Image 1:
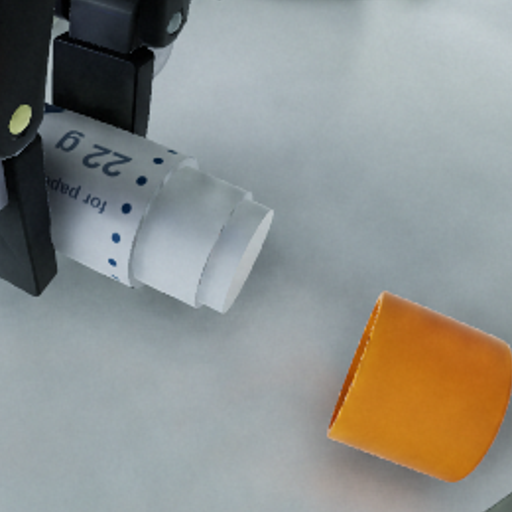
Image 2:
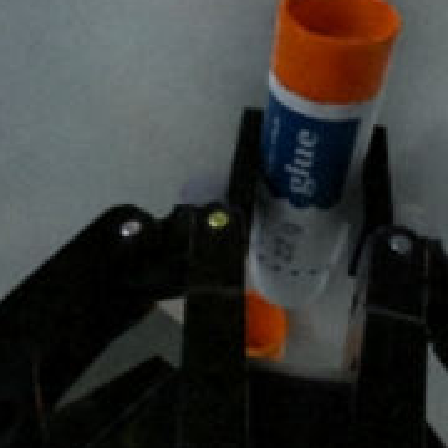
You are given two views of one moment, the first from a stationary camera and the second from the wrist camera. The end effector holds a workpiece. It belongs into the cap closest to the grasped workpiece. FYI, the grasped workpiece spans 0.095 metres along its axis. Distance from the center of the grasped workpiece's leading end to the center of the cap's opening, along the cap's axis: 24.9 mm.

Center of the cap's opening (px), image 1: (354, 363)
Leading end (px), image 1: (248, 261)
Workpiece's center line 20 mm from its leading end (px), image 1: (155, 219)
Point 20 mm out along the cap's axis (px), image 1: (249, 322)
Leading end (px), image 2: (286, 279)
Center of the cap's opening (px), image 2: (248, 320)
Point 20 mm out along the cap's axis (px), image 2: (255, 277)
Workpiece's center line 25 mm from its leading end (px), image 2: (297, 226)
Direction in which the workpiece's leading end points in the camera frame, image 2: [-0.09, 0.78, 0.62]
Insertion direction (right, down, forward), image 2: [-0.11, 0.86, 0.50]
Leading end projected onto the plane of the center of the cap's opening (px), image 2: (276, 333)
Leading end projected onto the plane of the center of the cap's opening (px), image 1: (374, 309)
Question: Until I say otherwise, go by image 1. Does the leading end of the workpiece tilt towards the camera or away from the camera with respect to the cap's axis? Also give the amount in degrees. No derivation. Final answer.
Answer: 6.7° away
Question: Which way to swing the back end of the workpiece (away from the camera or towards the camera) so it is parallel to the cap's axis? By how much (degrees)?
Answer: 6.7° away
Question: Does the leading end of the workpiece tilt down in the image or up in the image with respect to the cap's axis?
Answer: Down
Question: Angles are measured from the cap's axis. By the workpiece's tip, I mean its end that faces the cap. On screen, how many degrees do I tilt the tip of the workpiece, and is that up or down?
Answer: 5.0°, up
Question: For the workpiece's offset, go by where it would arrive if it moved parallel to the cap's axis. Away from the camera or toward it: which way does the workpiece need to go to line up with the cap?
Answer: toward
